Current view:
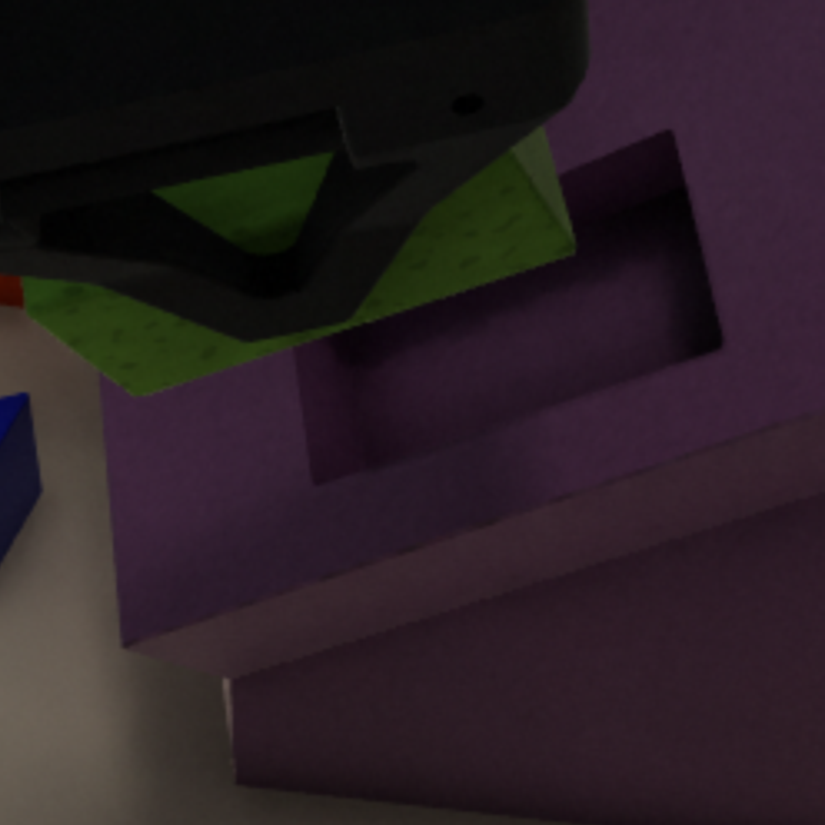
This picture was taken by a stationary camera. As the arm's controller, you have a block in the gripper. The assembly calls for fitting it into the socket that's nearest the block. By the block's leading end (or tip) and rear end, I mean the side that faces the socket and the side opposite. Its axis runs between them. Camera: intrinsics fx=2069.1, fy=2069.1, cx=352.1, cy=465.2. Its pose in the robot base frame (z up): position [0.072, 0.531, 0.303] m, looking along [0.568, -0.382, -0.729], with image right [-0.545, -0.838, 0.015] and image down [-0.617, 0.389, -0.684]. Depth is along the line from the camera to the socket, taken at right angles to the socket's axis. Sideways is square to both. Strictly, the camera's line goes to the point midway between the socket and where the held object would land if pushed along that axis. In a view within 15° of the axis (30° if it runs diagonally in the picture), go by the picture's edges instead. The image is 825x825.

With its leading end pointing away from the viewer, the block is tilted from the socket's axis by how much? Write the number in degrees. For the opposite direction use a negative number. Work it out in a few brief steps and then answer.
Leading end at (330, 238)
10 mm back along its center line: (298, 203)
If it were straight, that would be at (285, 210)
The difference has a component of 6.8 px toward the viewer
At about 6.11 px/mm, that's 6.8 / 6.11 = 1.1 mm
Its rear end leans asin(1.1 / 10) = 6° that way, so its leading end points away from the viewer
=> 6
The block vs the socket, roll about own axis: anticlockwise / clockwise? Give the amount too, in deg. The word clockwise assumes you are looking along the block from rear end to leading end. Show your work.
Across its leading end, its midline runs from (119, 314) to (556, 156)
Matched to the socket, that would run from (118, 302) to (558, 168)
So it's rolled about 3° anticlockwise
=> 3° anticlockwise
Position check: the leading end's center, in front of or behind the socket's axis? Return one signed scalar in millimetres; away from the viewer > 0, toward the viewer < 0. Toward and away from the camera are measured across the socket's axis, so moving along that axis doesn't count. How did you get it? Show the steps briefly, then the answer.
Leading end at (330, 238), socket at (488, 316)
Gap along the axis ≈ 40.7 mm
Pushed straight in, it lands at (489, 335)
Its miss has a component of 10.7 px toward the viewer
Scale that way ≈ 5.72 px/mm
Offset = 10.7 / 5.72 = 1.9 mm
=> -1.9
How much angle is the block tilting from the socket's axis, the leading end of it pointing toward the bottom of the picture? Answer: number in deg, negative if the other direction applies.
9
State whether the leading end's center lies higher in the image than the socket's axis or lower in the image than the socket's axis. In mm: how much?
2.2 mm lower
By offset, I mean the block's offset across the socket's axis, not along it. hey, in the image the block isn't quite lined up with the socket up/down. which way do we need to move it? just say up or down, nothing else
up
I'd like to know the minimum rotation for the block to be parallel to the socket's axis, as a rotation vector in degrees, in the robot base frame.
[-10, 3, -3]
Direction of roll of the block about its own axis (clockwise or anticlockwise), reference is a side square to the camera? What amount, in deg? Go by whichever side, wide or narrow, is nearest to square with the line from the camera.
27° clockwise
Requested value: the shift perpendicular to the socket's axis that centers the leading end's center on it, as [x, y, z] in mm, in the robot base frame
[2.2, -1.3, 1.2]
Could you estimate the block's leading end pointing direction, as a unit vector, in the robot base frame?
[0.08, -0.52, -0.85]
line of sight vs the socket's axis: 36°
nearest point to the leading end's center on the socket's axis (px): (330, 217)
